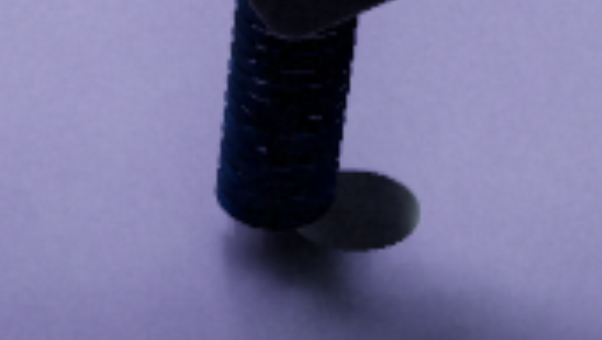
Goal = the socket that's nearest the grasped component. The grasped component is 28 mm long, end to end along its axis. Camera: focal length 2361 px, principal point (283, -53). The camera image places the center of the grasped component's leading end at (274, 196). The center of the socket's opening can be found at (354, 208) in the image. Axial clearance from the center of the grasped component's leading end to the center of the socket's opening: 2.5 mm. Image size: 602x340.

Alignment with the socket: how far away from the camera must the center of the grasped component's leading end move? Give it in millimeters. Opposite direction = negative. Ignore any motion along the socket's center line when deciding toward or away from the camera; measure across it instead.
2
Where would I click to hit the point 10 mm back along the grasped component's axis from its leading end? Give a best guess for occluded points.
(289, 73)
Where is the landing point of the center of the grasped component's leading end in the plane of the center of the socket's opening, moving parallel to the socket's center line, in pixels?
(274, 226)
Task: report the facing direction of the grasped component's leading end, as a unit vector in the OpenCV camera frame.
[-0.10, 0.84, 0.53]
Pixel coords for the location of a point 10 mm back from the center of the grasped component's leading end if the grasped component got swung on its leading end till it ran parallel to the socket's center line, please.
(276, 70)
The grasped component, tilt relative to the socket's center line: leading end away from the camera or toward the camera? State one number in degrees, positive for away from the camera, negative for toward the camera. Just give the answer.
1
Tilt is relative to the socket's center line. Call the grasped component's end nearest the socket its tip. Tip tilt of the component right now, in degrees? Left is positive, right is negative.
+5°
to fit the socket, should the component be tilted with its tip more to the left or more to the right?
right
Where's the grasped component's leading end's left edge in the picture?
(214, 190)
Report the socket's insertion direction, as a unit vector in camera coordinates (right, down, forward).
[-0.02, 0.86, 0.51]
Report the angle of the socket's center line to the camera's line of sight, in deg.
53 degrees
